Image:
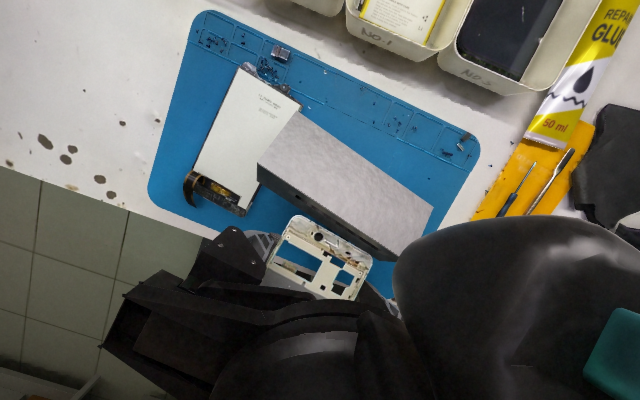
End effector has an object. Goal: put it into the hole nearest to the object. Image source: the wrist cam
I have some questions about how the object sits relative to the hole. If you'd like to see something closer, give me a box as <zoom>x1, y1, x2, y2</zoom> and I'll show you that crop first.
<zoom>230, 140, 410, 320</zoom>
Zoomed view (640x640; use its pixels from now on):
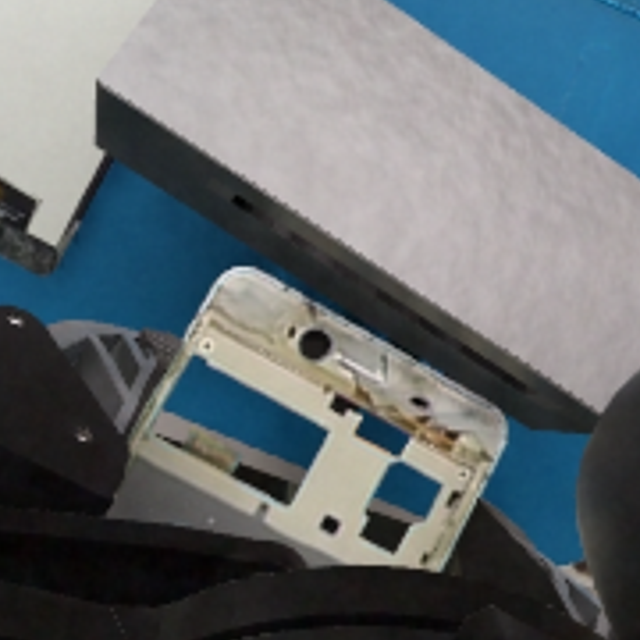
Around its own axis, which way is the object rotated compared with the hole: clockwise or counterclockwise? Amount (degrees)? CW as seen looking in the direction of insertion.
counterclockwise, 1°
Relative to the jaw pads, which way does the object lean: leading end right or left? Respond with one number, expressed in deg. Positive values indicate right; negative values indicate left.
0
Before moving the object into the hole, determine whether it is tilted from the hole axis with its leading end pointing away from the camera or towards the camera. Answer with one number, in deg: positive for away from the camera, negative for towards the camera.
-9
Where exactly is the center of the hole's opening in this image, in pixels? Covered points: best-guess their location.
(386, 298)
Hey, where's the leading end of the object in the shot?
(376, 337)
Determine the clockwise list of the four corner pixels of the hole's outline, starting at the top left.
(236, 194), (541, 395), (524, 394), (230, 202)
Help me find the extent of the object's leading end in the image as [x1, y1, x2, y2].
[244, 261, 507, 412]
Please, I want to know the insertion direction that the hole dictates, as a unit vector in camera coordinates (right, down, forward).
[0.50, -0.81, 0.31]
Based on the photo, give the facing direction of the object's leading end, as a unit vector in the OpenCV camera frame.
[0.49, -0.86, 0.16]
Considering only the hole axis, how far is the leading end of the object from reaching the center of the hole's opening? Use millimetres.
4.8 mm
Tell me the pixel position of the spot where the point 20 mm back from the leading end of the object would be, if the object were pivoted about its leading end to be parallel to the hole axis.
(332, 416)
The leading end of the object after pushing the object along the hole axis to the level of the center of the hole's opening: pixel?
(386, 319)
